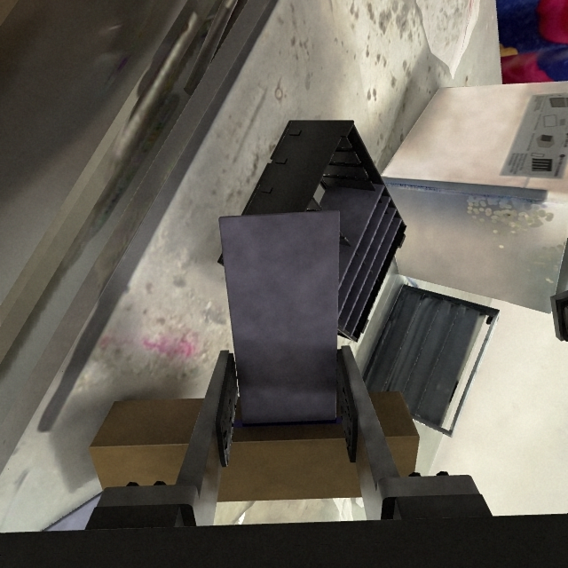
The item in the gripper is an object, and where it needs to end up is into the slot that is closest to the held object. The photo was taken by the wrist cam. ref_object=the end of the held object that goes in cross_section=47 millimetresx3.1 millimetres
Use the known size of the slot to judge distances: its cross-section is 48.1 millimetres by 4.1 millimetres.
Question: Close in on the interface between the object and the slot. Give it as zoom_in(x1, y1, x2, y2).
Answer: zoom_in(80, 140, 430, 490)
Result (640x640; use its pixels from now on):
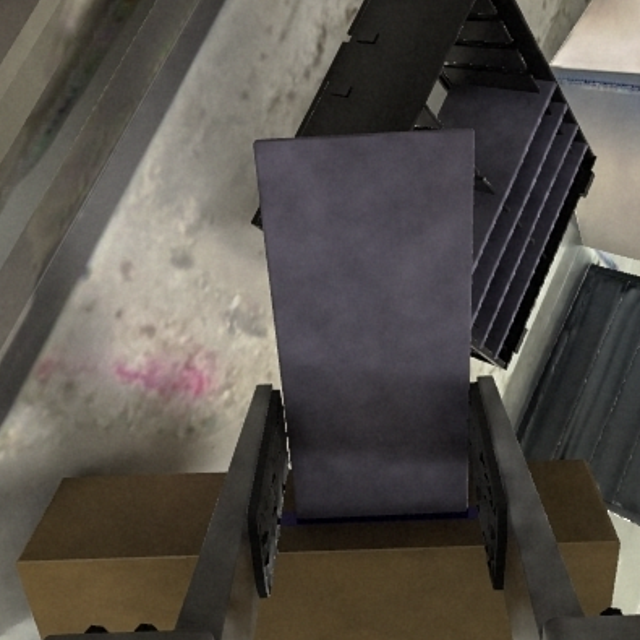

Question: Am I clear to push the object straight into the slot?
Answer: Yes. It's lined up and straight, so guide it straight in.

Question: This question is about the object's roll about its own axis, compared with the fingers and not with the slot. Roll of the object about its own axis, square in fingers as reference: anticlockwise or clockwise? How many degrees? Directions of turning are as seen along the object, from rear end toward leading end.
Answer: 1° anticlockwise

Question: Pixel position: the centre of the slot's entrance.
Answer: (382, 515)

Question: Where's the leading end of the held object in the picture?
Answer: (382, 513)

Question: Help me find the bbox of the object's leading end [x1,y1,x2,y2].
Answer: [297, 505, 466, 520]

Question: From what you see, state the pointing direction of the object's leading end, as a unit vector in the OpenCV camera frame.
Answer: [0.04, 0.90, 0.43]

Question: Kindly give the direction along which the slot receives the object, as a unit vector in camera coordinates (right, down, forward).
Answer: [0.04, 0.90, 0.42]

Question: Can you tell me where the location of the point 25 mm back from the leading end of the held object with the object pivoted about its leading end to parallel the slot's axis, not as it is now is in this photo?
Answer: (379, 440)

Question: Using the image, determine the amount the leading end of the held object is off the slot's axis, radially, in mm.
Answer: 0
